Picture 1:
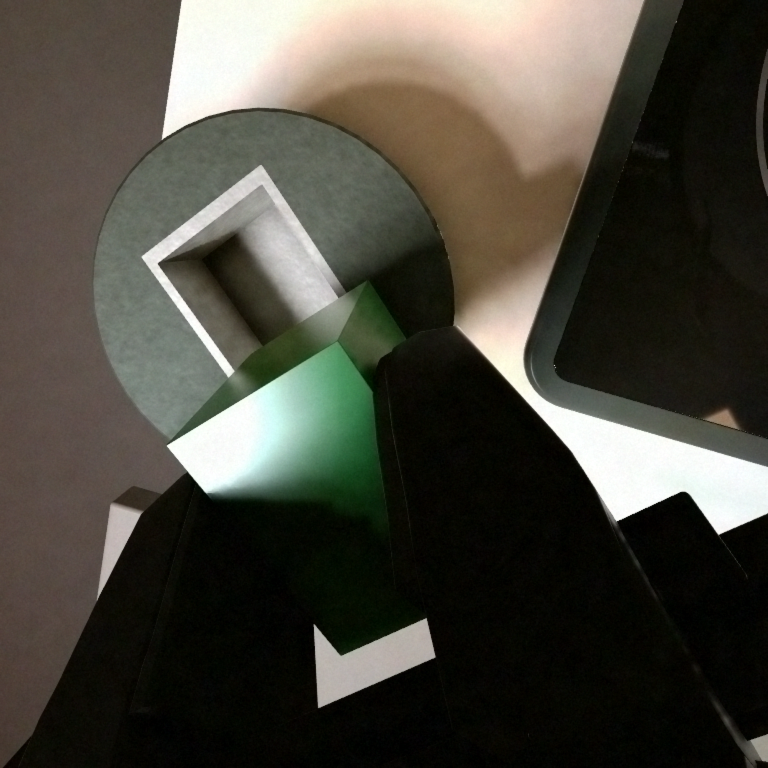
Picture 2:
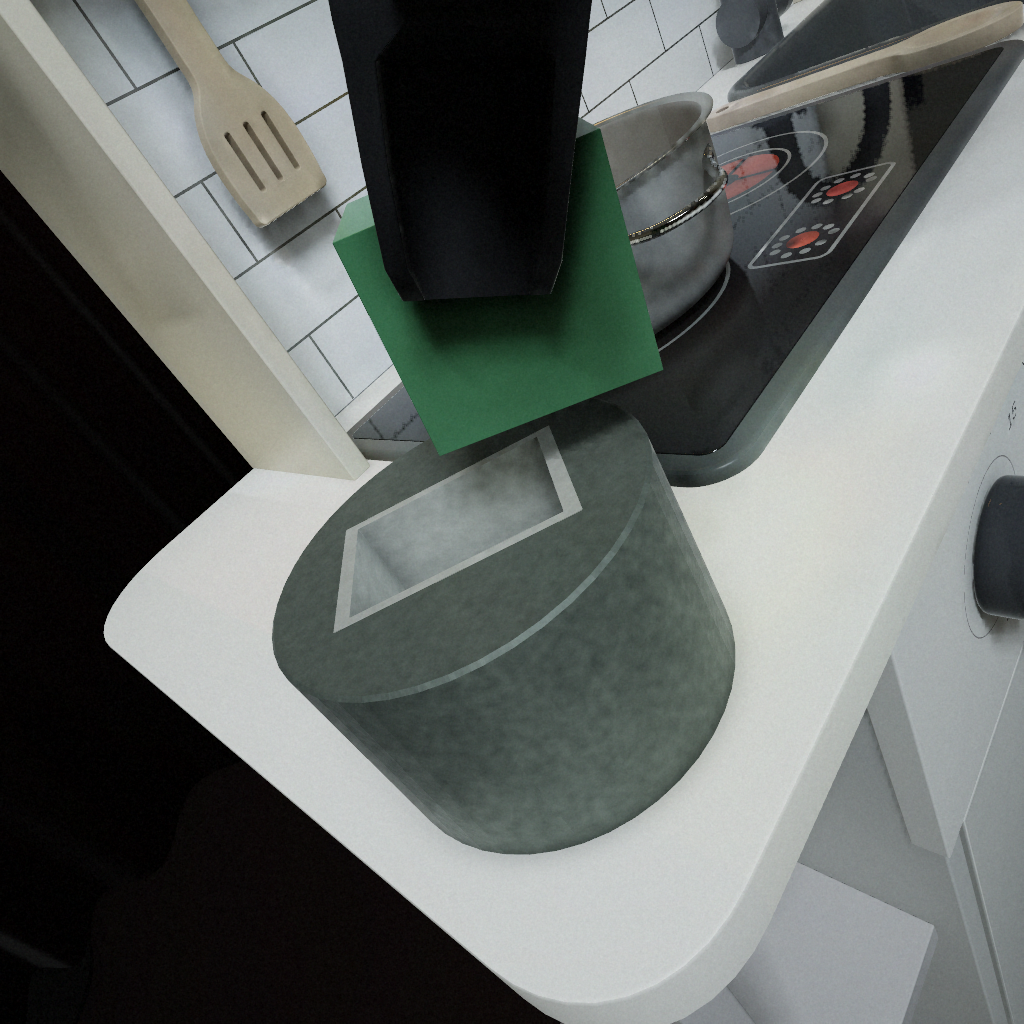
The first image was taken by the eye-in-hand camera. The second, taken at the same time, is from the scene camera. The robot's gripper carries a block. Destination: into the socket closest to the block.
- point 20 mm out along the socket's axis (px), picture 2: (388, 433)
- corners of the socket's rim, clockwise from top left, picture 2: (357, 529), (536, 436), (563, 511), (349, 618)
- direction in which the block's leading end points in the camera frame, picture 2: [0.35, 0.75, 0.56]
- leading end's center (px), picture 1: (366, 404)
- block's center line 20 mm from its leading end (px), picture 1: (354, 455)
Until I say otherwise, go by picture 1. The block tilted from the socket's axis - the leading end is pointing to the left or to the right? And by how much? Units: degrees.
left, 2°
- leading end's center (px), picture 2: (538, 381)
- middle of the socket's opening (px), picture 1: (267, 309)
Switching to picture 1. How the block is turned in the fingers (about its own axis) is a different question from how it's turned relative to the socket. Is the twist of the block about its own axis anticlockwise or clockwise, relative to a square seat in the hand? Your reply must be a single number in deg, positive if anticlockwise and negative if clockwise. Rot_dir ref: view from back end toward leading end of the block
-1
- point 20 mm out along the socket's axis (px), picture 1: (231, 324)
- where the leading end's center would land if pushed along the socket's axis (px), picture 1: (374, 387)
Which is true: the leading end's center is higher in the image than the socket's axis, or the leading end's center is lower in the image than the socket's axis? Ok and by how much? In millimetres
lower, 16 mm
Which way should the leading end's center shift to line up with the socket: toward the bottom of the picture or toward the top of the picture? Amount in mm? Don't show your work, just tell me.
up, 16 mm
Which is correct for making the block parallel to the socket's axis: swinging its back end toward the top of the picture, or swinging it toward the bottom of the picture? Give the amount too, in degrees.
up, 6°
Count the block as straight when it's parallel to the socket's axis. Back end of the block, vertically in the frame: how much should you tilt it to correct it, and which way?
6°, up
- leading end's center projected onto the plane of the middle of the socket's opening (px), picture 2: (565, 433)
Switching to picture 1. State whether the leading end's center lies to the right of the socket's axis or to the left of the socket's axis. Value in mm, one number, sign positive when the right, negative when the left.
22
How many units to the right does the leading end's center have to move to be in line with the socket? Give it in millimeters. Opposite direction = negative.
-22
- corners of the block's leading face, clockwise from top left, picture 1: (250, 354), (368, 279), (479, 452), (365, 510)
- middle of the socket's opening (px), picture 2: (449, 521)
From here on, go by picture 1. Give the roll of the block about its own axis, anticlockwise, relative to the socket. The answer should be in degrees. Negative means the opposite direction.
-2
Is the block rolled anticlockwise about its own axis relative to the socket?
no
